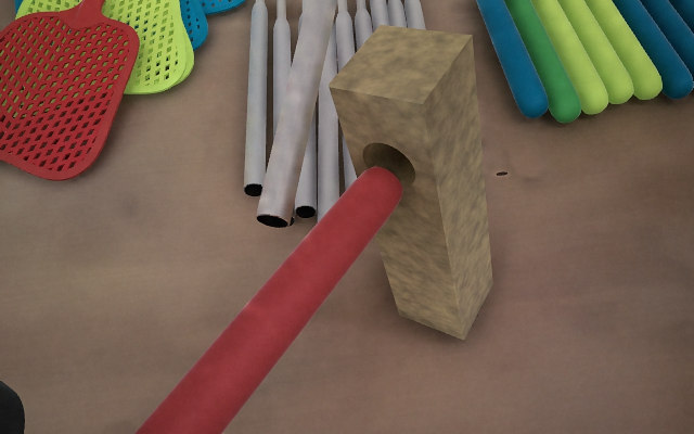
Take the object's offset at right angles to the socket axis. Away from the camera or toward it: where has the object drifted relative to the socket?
Away from it
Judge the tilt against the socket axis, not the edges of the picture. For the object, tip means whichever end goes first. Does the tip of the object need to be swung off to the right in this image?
No.
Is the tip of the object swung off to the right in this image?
Yes.
